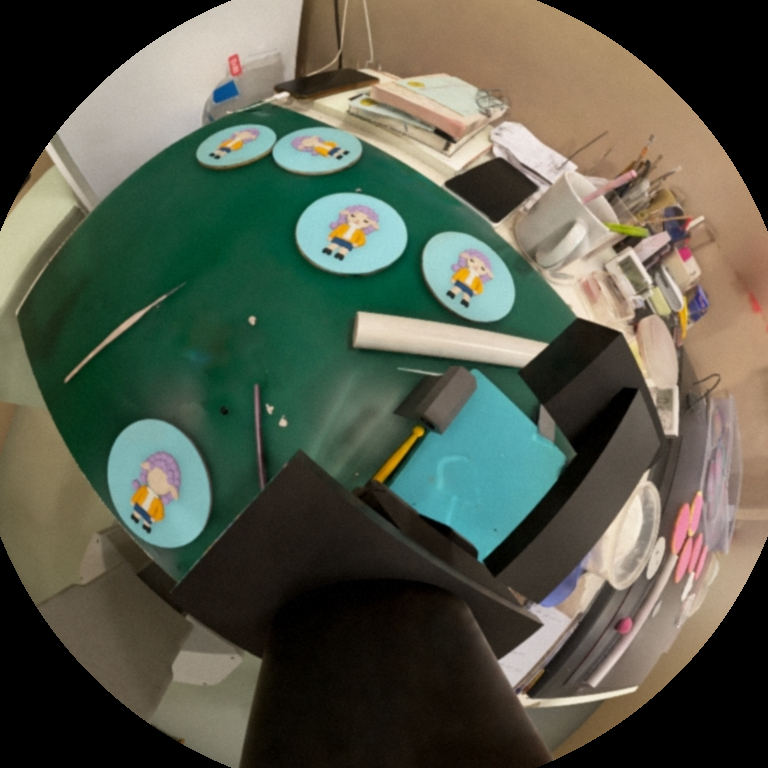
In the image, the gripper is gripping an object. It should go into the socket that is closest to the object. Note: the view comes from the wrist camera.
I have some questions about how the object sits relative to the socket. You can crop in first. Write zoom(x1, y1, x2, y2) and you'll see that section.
zoom(370, 380, 470, 480)
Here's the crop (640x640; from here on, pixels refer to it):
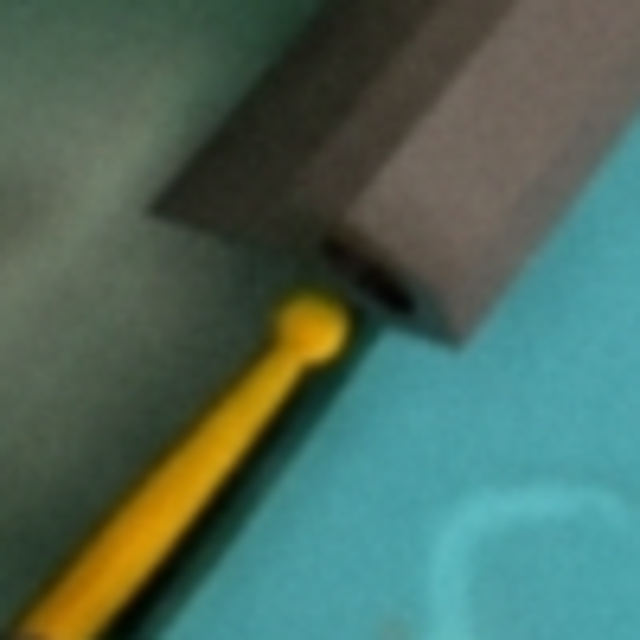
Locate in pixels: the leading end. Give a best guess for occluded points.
(332, 293)
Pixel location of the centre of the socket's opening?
(368, 276)
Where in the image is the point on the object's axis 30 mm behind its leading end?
(128, 539)
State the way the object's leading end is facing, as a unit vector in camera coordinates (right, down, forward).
[0.64, -0.72, 0.27]
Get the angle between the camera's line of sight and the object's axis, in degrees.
75.9 deg
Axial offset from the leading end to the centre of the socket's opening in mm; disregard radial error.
2.3 mm
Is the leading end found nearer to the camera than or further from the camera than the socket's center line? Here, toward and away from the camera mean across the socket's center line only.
Further
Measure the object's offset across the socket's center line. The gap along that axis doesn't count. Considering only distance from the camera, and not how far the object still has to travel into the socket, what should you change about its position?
Move it closer to the camera
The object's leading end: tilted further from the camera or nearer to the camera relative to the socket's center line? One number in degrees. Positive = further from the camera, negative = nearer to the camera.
-1.0
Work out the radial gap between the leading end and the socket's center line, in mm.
4.8 mm
